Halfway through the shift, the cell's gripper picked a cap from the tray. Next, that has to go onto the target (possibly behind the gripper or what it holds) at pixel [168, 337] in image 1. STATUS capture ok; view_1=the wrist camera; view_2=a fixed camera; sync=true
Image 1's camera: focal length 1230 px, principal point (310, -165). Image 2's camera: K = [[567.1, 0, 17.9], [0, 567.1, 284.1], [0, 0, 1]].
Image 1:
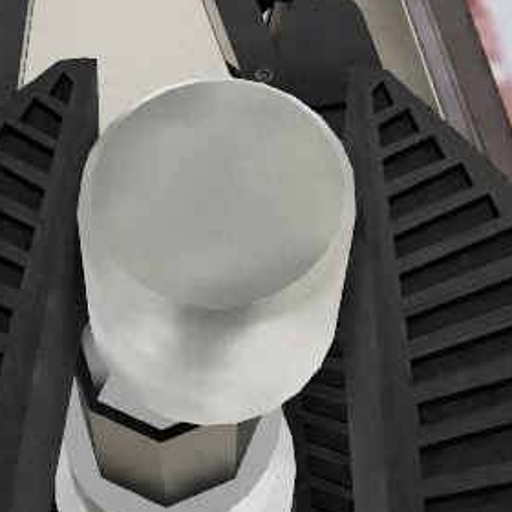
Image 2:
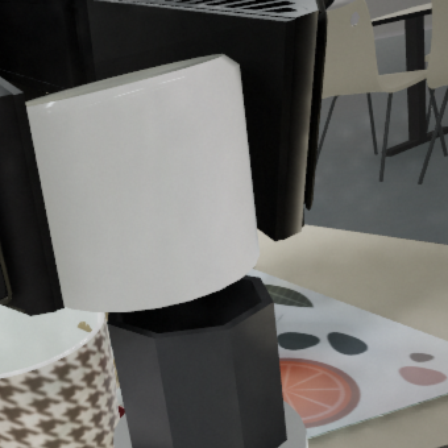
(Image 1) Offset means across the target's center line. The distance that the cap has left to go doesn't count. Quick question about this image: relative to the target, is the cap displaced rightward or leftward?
It's displaced rightward.
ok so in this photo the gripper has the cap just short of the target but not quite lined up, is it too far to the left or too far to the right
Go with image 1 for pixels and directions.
too far to the right
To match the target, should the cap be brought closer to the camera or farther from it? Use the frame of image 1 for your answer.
Closer
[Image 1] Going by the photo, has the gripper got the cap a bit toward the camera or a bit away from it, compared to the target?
A bit away from the camera, 1.2 mm.
